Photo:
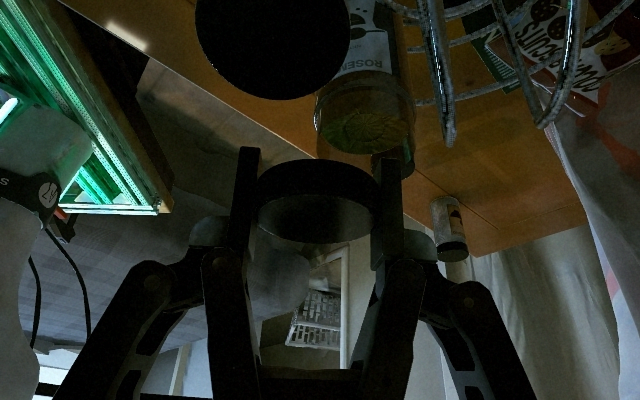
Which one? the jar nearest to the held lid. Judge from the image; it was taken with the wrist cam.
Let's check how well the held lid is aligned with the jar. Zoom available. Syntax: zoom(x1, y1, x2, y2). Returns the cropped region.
zoom(180, 0, 470, 290)
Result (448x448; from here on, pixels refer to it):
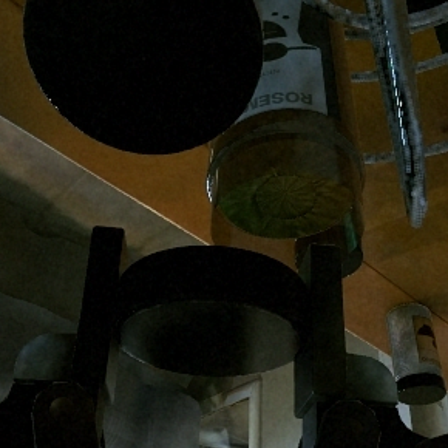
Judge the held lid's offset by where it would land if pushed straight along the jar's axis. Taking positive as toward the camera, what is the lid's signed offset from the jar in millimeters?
+1.2 mm
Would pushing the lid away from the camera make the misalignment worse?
No
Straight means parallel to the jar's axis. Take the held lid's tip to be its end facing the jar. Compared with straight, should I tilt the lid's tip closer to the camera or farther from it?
Farther from the camera.
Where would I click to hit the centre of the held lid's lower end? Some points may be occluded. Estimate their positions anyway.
[212, 296]
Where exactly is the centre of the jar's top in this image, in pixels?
[285, 194]
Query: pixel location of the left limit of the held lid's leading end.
[120, 294]
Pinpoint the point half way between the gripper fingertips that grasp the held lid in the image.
[215, 249]
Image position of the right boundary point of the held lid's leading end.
[307, 297]
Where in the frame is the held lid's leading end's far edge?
[217, 335]
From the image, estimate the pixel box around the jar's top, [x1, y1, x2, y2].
[216, 139, 355, 238]
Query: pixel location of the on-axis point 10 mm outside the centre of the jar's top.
[286, 221]
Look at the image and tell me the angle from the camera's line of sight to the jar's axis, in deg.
45.7°
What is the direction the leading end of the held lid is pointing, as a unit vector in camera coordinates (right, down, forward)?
[0.04, -0.89, 0.46]
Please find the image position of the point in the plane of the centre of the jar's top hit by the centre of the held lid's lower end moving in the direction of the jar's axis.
[218, 191]
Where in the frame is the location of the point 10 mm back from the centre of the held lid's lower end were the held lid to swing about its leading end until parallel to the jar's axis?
[211, 331]
